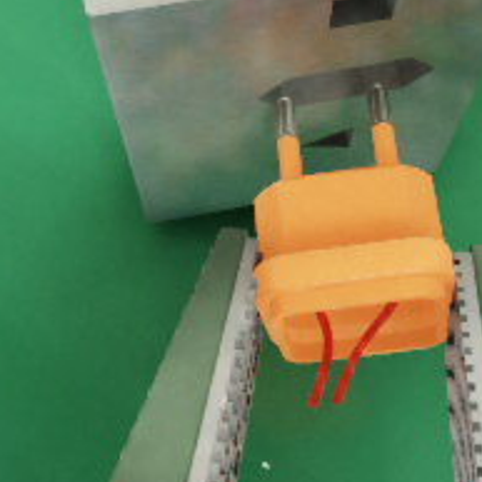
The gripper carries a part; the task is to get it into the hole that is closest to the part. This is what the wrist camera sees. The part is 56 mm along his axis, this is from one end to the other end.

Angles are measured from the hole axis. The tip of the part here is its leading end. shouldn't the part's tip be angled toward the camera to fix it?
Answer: yes
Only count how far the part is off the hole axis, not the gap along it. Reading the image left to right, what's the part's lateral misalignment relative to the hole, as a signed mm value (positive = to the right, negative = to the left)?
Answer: -3.7 mm
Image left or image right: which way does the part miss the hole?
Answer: Image left
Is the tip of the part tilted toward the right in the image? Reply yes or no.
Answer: yes
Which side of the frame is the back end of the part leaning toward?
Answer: Left
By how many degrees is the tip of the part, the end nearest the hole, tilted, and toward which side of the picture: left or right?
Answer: 5° to the right
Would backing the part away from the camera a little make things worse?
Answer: No
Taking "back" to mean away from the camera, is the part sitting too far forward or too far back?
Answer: too far forward
